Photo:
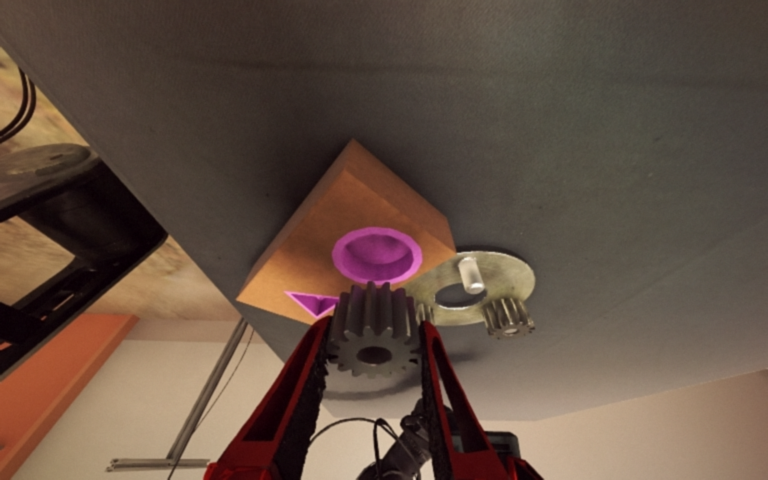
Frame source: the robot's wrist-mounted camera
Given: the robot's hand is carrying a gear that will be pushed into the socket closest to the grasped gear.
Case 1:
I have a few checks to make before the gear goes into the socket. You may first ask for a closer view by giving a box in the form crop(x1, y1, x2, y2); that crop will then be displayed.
crop(230, 180, 470, 420)
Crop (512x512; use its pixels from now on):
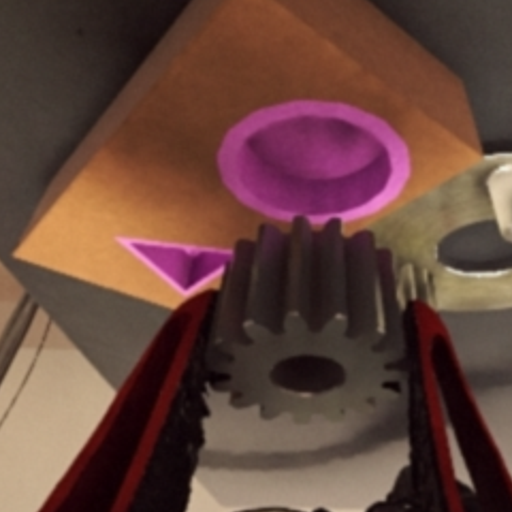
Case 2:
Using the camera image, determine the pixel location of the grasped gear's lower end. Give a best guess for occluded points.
(311, 275)
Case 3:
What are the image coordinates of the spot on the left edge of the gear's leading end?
(225, 272)
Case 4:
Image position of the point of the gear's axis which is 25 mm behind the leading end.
(308, 375)
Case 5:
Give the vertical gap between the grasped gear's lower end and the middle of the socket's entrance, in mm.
33.3 mm
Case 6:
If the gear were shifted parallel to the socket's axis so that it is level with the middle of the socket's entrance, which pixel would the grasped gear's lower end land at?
(315, 170)
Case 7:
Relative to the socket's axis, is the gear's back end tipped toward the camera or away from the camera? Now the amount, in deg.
Toward, 11°
